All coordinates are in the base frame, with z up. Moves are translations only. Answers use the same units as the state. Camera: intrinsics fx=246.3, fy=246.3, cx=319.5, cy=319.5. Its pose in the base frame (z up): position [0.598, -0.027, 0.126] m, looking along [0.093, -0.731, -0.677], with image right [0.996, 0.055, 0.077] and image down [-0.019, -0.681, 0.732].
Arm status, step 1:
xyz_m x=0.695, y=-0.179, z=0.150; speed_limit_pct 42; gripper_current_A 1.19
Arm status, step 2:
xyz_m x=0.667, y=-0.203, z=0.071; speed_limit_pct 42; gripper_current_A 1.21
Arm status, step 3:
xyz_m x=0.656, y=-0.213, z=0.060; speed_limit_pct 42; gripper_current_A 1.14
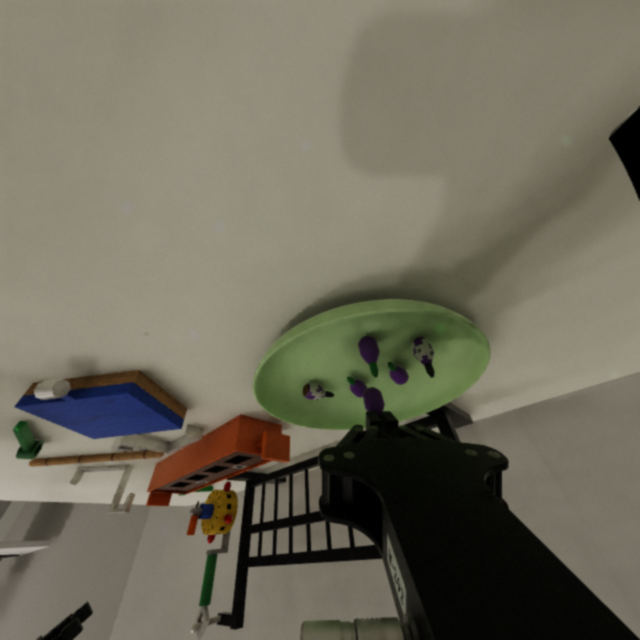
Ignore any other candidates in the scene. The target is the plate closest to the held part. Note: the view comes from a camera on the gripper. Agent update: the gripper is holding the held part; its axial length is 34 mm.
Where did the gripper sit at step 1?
x=0.695, y=-0.179, z=0.150
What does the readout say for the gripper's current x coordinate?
0.656 m
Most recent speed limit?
42%
